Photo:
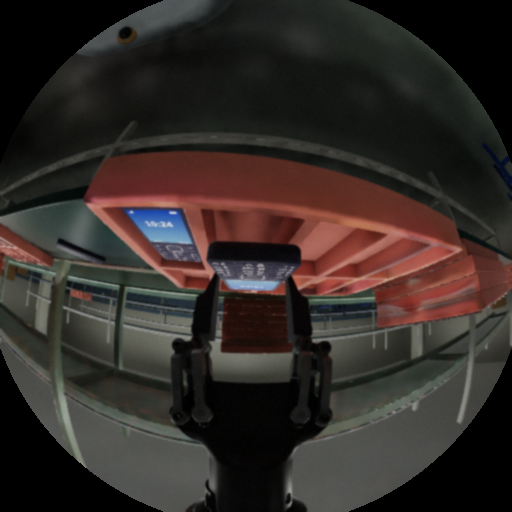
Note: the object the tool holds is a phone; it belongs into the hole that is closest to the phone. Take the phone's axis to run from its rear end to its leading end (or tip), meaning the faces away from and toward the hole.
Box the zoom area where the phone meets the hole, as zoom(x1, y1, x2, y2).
zoom(110, 110, 350, 350)
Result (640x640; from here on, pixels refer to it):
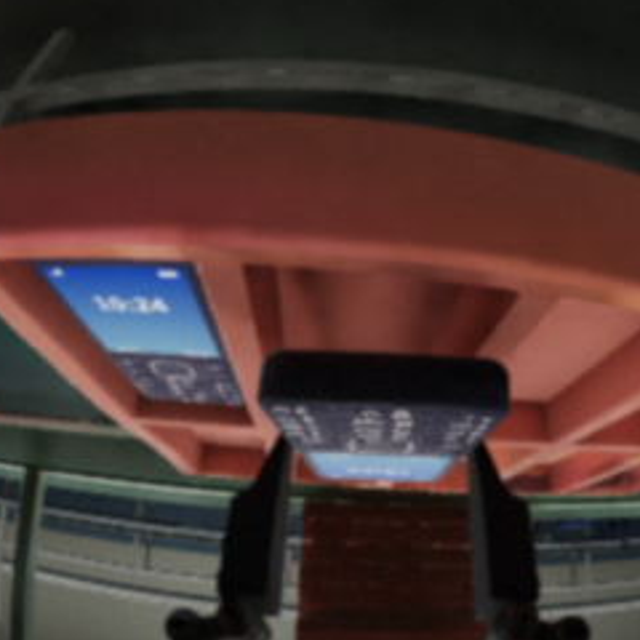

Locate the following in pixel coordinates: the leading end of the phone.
(381, 419)

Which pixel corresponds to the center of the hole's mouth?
(358, 382)

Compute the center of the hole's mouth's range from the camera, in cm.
17.5 cm

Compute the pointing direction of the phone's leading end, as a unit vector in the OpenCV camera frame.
[0.03, -0.95, 0.30]

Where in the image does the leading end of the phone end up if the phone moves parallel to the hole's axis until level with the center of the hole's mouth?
(382, 381)

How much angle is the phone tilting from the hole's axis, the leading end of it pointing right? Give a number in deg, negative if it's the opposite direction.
0

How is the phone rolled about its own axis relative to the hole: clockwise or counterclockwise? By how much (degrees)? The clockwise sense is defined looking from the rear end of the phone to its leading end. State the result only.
6° counterclockwise

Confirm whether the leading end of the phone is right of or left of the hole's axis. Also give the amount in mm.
8 mm right

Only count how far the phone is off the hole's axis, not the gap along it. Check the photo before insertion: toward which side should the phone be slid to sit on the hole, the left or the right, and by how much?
The left, 8 mm

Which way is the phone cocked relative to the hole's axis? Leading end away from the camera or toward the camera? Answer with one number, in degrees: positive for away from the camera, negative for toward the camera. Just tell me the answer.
-3

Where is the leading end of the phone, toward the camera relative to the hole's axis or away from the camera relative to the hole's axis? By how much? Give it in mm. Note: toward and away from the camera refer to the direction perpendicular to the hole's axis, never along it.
Hard to tell from this view: somewhere between 12 mm toward and 0 mm. A closer look or another angle would help.

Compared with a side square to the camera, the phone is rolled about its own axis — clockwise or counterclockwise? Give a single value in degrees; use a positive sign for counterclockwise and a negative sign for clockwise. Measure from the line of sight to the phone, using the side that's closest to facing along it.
0
